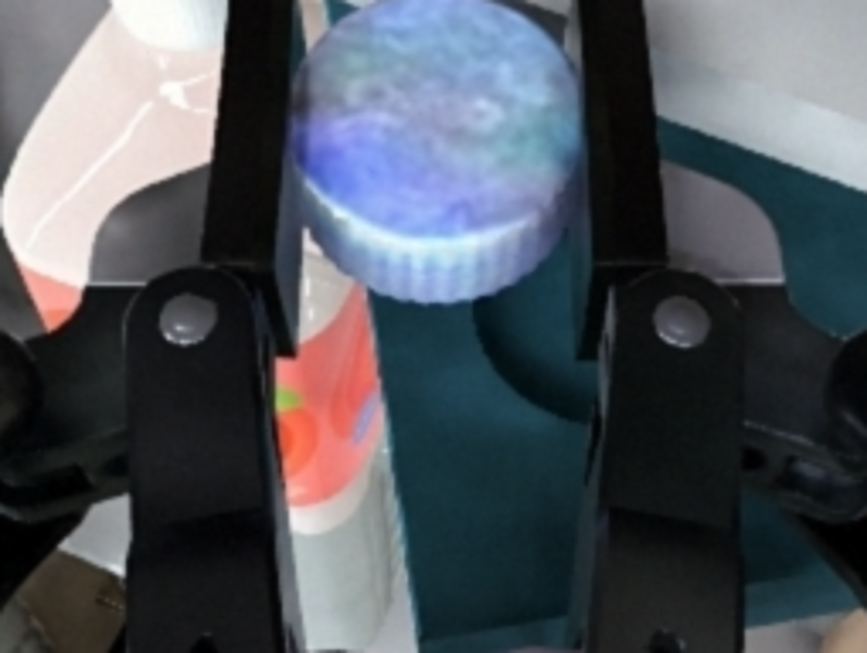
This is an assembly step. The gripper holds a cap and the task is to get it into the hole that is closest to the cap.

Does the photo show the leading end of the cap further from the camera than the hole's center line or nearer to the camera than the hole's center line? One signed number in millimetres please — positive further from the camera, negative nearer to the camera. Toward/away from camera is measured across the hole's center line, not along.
2
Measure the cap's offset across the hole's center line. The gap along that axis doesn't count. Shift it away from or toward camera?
Toward
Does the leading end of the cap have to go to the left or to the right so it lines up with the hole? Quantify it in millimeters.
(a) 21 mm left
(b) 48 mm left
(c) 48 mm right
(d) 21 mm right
d
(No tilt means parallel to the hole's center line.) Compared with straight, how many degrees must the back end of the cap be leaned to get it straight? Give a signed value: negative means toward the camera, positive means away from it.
+7°
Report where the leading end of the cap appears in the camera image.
[436, 173]
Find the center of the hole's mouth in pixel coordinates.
[605, 302]
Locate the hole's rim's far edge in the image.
[606, 192]
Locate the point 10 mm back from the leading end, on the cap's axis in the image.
[436, 129]
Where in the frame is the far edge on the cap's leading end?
[448, 56]
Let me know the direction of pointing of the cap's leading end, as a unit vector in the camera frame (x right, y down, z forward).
[-0.01, 0.50, 0.87]
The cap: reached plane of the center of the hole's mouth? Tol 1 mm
No
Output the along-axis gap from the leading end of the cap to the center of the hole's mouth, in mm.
24
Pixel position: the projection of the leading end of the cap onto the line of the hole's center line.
[622, 196]
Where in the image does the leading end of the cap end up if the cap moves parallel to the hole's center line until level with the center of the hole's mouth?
[441, 281]
